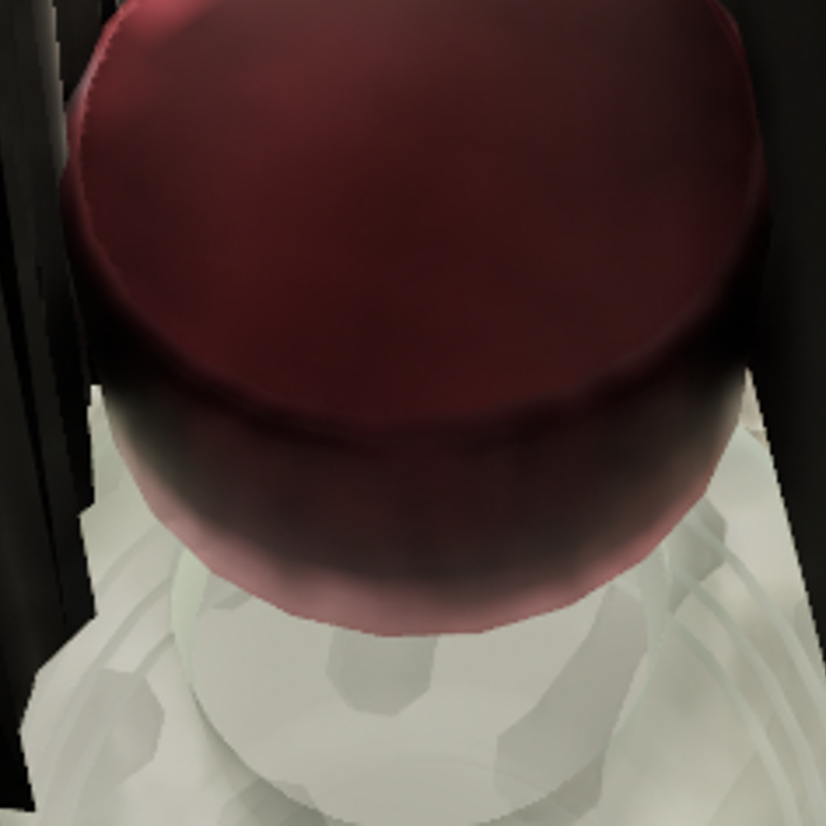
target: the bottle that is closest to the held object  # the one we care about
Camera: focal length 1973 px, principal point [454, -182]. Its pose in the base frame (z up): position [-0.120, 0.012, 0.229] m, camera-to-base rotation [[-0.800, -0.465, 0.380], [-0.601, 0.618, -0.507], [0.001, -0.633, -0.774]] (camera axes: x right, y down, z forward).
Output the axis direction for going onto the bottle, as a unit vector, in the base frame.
[0.00, 0.00, -1.00]

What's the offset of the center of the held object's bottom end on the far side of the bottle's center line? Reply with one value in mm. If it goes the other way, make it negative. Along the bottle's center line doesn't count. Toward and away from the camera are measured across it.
3.9

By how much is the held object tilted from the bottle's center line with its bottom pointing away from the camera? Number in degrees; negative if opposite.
-7

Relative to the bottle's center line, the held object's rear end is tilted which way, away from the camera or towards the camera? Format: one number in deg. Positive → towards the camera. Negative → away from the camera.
-7

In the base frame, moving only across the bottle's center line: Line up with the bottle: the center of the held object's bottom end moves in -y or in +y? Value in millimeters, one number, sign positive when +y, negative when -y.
3.4

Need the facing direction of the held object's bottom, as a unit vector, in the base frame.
[-0.09, 0.10, -0.99]
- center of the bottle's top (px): [418, 556]
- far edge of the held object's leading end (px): [416, 82]
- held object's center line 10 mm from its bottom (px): [419, 181]
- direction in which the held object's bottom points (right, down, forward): [0.01, 0.73, 0.69]
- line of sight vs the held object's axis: 32°
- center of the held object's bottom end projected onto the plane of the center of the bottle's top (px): [428, 467]
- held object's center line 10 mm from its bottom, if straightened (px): [422, 212]
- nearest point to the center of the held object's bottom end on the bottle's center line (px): [414, 430]
